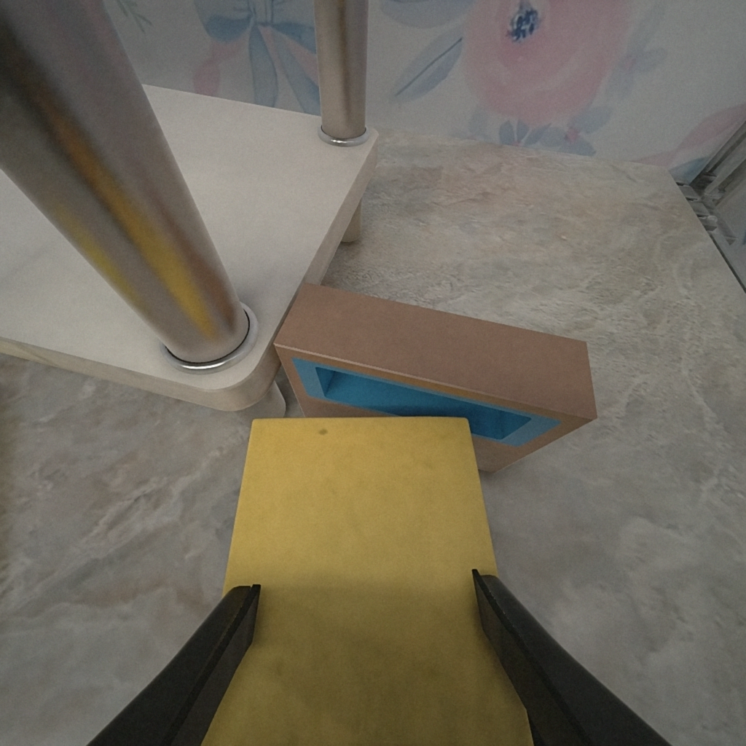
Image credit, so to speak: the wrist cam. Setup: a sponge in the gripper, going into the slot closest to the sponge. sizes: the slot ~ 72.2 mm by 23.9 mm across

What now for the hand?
Tilt the sponge's back end 16° left, pivoting on its leading end. Shift the sponge 16.5 mm right and 2.4 mm towards the camera. Then push it straight in.
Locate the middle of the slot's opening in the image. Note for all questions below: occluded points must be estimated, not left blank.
x=414, y=406
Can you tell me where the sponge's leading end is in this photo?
x=361, y=427
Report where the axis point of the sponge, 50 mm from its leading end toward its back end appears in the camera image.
x=364, y=606
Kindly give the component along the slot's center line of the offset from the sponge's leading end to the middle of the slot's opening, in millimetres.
11.7 mm
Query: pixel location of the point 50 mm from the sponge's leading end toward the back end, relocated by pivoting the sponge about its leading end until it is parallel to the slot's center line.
x=313, y=600
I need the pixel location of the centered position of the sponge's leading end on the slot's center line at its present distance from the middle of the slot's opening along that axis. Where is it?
x=408, y=436
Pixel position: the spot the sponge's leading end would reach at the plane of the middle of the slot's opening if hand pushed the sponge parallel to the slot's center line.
x=370, y=398
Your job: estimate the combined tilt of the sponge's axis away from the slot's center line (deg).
16°
